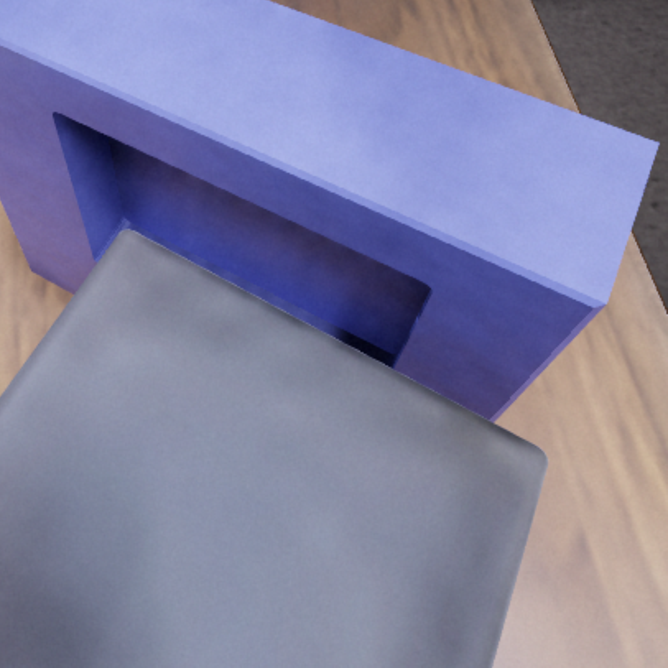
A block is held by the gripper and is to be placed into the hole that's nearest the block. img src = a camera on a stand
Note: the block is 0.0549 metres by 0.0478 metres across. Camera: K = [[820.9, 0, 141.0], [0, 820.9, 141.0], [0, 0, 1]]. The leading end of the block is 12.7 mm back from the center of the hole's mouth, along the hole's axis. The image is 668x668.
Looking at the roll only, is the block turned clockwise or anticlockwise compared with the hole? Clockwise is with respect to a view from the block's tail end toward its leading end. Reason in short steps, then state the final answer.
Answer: Across its leading end, its midline runs from (120, 306) to (476, 508)
Matched to the hole, that would run from (120, 312) to (481, 504)
So it's rolled about 4° clockwise
Final answer: Clockwise

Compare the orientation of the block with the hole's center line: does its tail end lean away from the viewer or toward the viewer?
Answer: Toward
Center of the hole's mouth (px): (224, 271)
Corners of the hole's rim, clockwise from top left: (50, 109), (434, 287), (372, 410), (94, 262)
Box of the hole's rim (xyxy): [50, 109, 434, 410]
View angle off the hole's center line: 68°
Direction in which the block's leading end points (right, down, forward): [0.51, -0.66, 0.55]
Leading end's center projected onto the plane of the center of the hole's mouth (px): (324, 326)
